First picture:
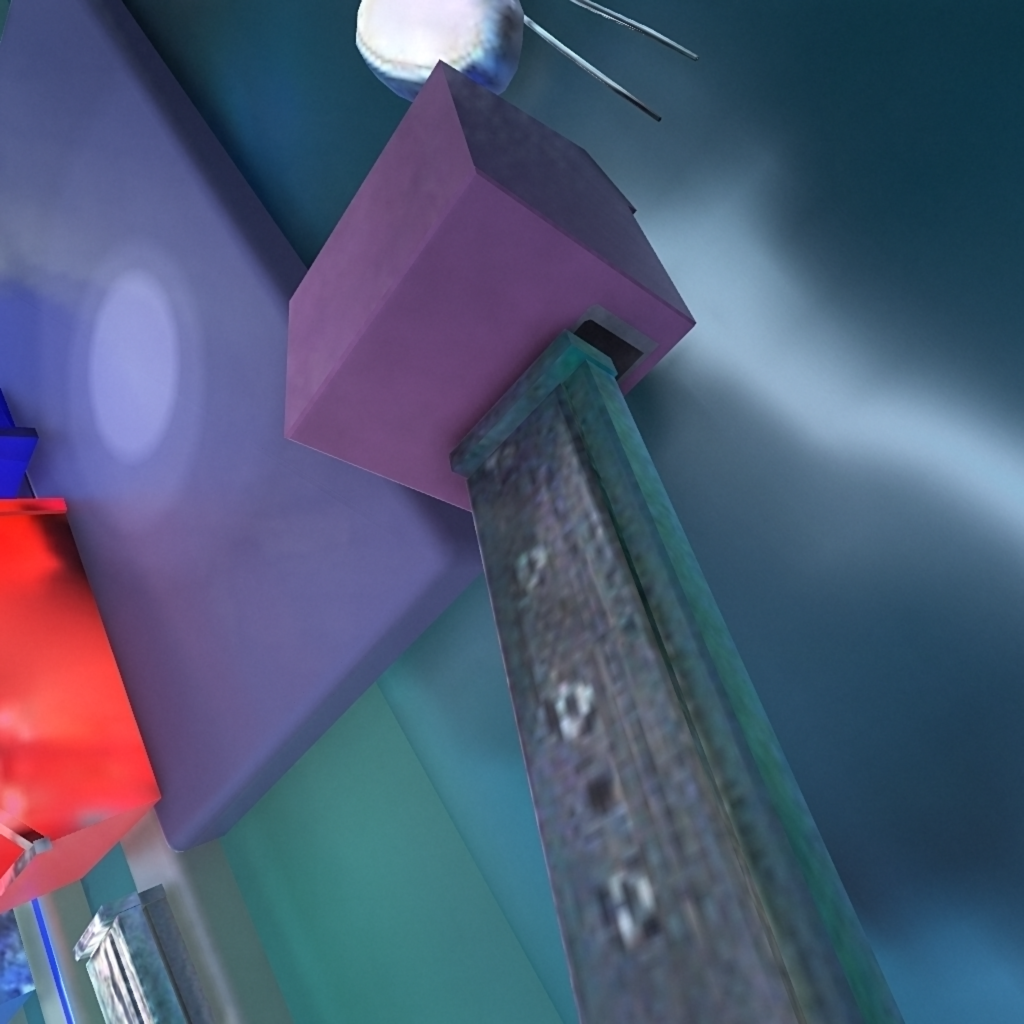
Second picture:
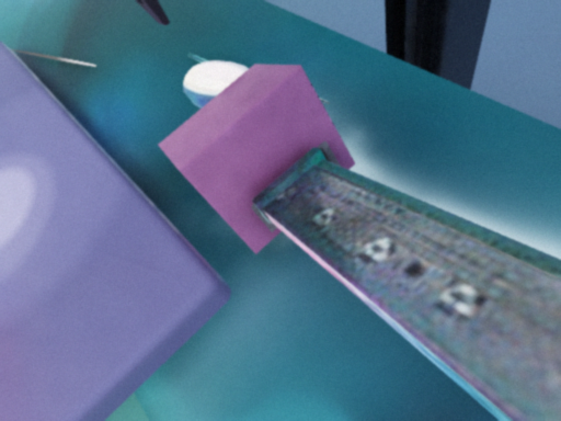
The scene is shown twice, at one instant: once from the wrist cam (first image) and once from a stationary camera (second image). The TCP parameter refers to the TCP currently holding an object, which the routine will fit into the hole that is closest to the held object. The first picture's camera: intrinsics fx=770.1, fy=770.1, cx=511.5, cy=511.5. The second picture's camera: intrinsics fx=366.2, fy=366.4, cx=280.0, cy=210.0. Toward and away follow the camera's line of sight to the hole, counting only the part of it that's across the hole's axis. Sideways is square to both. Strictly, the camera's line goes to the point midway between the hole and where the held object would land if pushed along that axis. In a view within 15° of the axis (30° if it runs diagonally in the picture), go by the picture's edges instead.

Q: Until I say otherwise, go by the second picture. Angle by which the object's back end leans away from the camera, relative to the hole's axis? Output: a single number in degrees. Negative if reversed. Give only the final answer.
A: 1

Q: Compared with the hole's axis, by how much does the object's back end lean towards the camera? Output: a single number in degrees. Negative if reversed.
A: -1

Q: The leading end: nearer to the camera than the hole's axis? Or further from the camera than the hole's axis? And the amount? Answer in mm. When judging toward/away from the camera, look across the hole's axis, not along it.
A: 6.5 mm nearer

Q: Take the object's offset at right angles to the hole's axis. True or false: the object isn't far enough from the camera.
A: True

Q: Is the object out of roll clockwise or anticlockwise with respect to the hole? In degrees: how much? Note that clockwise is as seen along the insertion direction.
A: 2 deg clockwise

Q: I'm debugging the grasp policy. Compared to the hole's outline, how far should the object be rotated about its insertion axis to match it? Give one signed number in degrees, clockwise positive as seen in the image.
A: -2°
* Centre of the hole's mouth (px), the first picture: [552, 404]
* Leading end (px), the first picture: [525, 407]
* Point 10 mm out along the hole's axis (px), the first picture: [562, 434]
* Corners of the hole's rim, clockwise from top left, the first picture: [587, 317], [644, 353], [522, 477], [467, 452]
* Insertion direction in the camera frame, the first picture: [-0.17, -0.73, 0.67]
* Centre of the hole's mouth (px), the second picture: [298, 186]
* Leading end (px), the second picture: [289, 183]
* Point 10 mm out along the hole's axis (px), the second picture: [308, 193]
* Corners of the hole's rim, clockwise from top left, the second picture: [257, 203], [321, 146], [336, 171], [275, 226]
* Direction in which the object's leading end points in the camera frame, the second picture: [-0.45, -0.35, 0.82]
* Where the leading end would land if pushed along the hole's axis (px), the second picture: [288, 182]
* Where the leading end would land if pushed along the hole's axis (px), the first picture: [524, 402]

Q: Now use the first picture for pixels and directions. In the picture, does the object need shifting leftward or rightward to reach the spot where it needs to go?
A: It needs shifting rightward.
